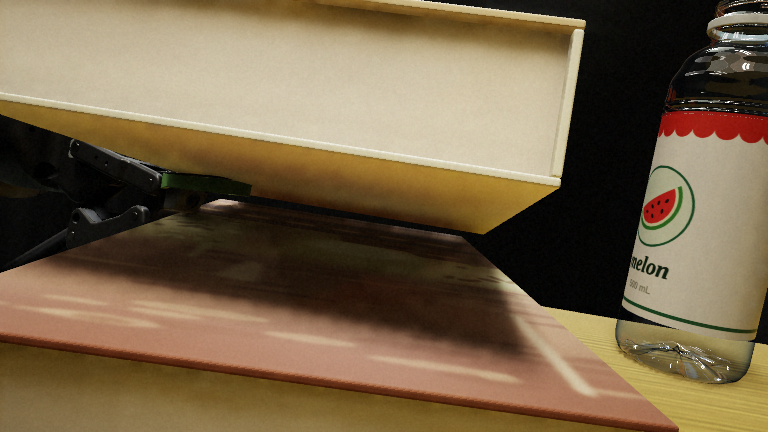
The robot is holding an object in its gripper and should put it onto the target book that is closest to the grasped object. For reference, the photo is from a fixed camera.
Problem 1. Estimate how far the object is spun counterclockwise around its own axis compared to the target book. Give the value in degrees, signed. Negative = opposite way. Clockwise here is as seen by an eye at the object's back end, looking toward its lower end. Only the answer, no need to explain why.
-10
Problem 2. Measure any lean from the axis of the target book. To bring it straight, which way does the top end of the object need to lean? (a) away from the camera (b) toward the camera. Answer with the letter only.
b
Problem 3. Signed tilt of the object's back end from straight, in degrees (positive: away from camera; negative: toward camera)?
+10°
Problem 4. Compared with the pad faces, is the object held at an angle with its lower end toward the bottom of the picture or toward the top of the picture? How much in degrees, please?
Down, 88 deg
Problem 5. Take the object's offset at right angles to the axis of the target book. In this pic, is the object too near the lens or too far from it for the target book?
Too far
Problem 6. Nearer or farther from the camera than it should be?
farther
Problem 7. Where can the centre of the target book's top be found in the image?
(331, 253)
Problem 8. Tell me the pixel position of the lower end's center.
(322, 192)
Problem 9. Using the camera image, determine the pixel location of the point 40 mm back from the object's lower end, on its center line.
(337, 108)
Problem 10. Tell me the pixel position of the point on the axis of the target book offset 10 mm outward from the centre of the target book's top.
(334, 232)
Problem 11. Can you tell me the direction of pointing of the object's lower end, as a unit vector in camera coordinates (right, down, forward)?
[-0.17, 0.98, -0.06]
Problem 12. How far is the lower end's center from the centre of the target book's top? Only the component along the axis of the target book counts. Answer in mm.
26 mm
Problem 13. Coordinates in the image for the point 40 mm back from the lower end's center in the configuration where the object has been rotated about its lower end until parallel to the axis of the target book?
(335, 106)
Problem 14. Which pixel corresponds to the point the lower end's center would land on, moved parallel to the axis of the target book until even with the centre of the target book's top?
(314, 247)
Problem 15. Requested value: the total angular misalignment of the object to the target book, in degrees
10 deg
